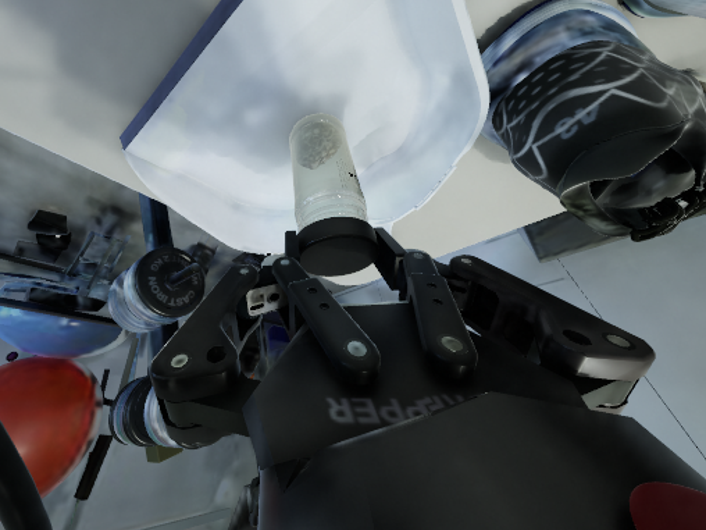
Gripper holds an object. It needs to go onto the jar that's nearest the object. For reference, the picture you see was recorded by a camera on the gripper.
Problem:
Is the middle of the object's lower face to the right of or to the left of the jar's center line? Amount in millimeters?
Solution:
1 mm left

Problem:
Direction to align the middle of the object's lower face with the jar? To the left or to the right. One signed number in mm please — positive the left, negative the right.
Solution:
-1

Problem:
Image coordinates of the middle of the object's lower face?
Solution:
(334, 240)

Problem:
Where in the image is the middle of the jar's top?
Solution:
(333, 234)

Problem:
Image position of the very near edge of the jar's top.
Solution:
(330, 213)

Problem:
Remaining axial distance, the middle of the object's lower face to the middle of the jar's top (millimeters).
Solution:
6 mm

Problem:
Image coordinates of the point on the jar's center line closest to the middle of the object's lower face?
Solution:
(335, 241)

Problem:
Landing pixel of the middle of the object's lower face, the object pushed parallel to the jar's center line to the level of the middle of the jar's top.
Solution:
(332, 233)

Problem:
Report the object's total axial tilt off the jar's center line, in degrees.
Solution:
1
